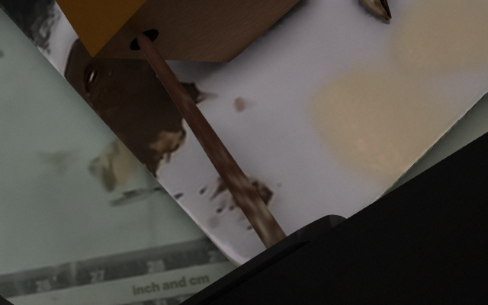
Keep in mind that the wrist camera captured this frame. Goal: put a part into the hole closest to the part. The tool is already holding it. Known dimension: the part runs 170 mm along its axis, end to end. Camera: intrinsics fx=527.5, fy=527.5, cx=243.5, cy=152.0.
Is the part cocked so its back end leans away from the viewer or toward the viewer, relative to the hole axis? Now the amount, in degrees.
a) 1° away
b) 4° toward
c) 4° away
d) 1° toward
c
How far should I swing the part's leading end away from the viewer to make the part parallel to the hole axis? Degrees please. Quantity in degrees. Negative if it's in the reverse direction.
4
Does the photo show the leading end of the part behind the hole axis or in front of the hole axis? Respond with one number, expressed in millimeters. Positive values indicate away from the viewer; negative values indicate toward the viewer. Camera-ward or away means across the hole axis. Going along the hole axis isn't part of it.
-5.9
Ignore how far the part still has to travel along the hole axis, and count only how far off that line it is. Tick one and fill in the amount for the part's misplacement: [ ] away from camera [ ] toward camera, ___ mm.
Toward camera, 5.9 mm
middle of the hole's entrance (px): (144, 39)
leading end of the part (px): (139, 34)
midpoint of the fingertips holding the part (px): (311, 291)
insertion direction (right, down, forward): [-0.55, -0.82, 0.14]
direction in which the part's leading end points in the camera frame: [-0.55, -0.83, 0.07]
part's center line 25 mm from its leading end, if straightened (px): (194, 118)
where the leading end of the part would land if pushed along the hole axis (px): (137, 32)
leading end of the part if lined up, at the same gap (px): (146, 42)
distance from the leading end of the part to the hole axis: 5.9 mm
